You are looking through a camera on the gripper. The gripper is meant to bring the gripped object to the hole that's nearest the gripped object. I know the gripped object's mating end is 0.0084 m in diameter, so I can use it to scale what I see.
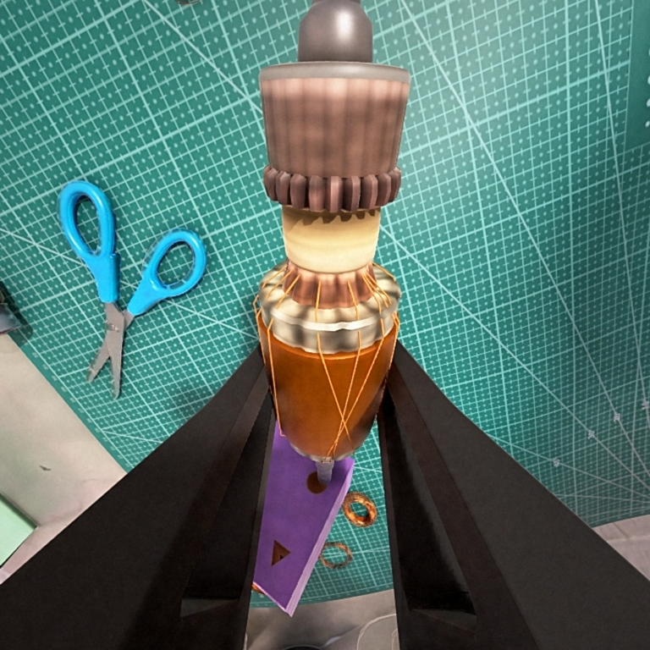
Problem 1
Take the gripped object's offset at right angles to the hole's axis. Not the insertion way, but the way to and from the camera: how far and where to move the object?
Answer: 2 mm closer to the camera

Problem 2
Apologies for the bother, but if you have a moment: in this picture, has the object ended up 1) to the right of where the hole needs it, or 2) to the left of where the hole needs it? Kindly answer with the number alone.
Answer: 1

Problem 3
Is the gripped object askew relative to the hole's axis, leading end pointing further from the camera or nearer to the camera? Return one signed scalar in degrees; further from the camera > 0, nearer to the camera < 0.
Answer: 1

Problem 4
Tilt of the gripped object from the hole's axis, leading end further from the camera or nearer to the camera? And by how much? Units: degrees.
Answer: further, 1°

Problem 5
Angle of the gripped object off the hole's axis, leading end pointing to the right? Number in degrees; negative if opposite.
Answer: 0

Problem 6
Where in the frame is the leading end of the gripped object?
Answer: (324, 477)

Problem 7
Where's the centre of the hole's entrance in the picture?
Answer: (316, 482)

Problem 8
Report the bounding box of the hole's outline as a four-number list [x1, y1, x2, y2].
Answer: [306, 471, 326, 493]

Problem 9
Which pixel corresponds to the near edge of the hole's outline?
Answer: (316, 493)

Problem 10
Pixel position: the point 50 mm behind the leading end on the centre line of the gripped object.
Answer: (325, 423)

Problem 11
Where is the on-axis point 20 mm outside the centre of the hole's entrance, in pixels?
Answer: (316, 463)

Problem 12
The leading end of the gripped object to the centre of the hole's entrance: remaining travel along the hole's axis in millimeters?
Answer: 1 mm

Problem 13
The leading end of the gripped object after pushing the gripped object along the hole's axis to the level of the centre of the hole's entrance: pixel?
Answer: (324, 478)

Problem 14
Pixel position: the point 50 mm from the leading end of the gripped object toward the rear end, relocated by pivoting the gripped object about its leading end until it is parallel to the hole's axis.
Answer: (326, 421)
